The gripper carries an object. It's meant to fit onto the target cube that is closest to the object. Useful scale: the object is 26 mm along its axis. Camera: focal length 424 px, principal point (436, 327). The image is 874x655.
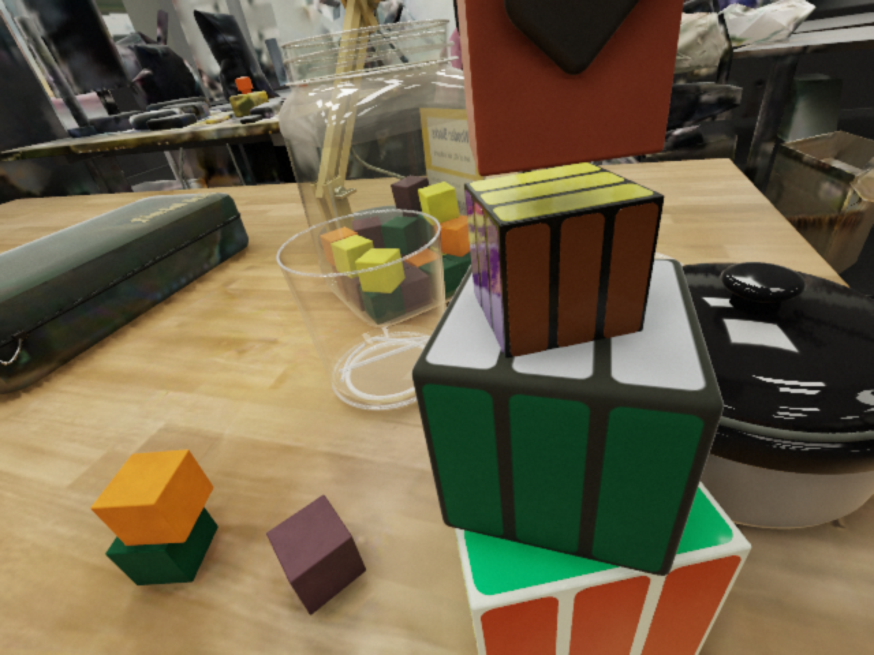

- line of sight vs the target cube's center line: 74°
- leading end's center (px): (550, 150)

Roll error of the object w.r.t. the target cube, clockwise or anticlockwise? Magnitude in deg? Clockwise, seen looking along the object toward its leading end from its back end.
clockwise, 9°

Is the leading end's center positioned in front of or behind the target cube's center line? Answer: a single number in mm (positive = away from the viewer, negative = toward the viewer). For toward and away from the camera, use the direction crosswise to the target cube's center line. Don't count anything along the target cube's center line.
-8.2
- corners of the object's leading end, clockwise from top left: (469, 147), (604, 128), (664, 153), (479, 178)
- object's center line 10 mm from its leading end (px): (551, 80)
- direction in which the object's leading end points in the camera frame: [0.13, 0.84, 0.52]
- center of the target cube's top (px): (550, 187)
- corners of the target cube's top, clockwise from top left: (462, 182), (588, 160), (666, 194), (498, 224)
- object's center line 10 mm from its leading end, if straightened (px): (551, 80)
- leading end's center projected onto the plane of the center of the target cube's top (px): (549, 201)
